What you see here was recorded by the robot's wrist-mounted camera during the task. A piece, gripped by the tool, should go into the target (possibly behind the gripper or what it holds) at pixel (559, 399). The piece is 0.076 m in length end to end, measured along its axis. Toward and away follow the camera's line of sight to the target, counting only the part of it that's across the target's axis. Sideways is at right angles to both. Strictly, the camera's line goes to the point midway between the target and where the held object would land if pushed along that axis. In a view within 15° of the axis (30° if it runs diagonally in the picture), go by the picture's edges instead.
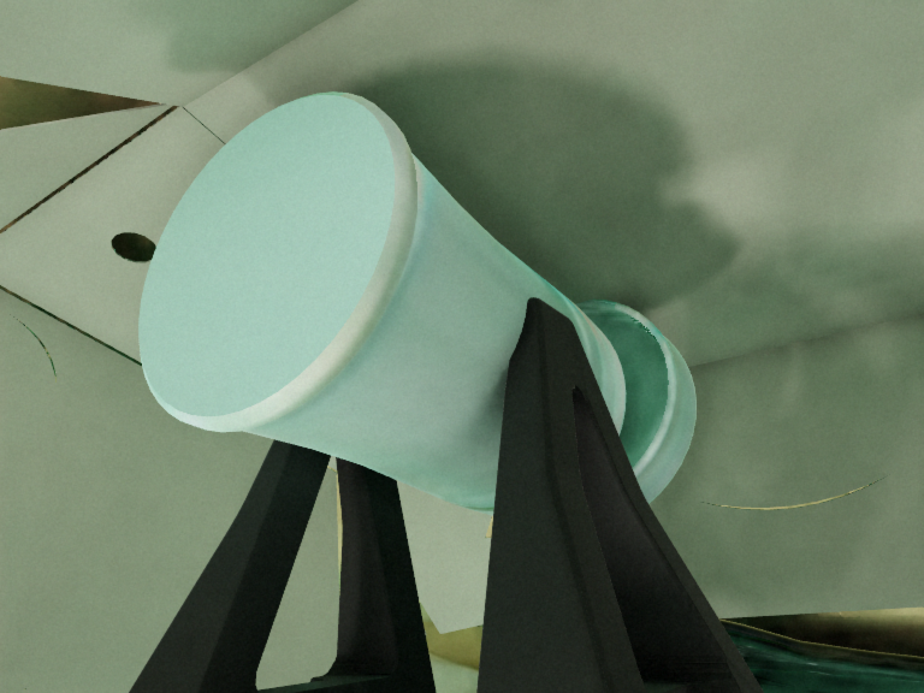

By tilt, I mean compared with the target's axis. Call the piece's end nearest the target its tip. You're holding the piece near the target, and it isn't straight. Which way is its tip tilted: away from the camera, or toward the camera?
away

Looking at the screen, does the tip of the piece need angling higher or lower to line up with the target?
Lower

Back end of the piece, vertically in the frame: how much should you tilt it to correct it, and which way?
5°, up

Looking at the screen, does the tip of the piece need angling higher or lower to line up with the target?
Lower

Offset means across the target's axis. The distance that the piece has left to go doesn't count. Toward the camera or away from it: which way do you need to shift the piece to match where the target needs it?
Toward

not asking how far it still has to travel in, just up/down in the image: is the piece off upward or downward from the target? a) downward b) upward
a

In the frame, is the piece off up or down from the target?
down
